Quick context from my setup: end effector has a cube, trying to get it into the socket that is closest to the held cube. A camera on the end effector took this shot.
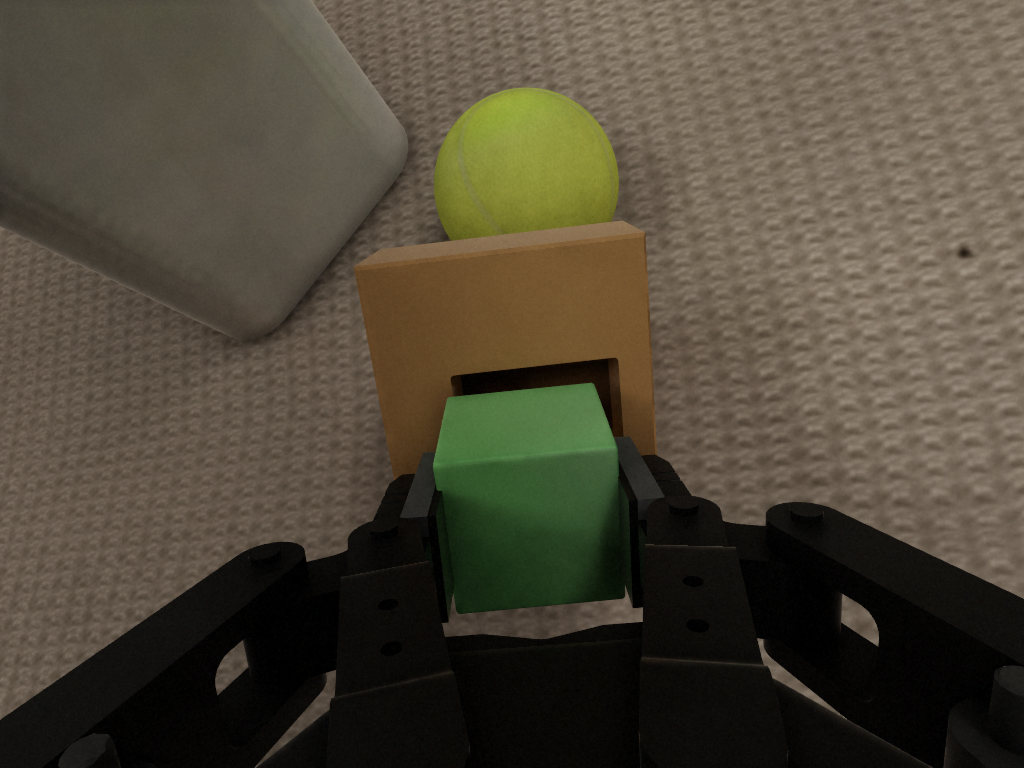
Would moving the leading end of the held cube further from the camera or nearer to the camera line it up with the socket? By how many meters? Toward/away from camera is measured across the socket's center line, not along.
Nearer, 0.0021 m
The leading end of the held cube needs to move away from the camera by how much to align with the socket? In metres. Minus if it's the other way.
-0.0021
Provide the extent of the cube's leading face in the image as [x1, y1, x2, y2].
[446, 381, 602, 523]
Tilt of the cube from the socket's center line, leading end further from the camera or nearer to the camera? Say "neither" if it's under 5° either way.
neither
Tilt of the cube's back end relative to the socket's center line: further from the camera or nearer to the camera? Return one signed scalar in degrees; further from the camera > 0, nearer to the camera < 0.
+2
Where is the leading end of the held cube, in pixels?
[527, 455]
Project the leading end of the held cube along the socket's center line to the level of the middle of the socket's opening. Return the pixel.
[527, 452]
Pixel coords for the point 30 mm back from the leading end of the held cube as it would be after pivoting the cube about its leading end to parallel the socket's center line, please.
[530, 514]
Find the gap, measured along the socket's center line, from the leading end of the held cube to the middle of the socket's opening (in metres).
0.0014 m
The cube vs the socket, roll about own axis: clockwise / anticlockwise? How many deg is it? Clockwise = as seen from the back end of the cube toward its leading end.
Clockwise, 1°
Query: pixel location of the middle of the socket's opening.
[542, 443]
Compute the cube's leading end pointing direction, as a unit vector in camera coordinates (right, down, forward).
[-0.01, -0.35, 0.94]
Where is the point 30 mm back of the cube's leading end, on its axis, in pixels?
[532, 519]
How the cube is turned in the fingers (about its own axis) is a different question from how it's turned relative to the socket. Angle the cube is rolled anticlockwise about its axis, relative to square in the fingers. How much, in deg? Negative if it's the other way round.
+1
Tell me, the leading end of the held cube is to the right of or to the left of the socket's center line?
Left
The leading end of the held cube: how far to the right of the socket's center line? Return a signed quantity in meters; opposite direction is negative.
-0.0040
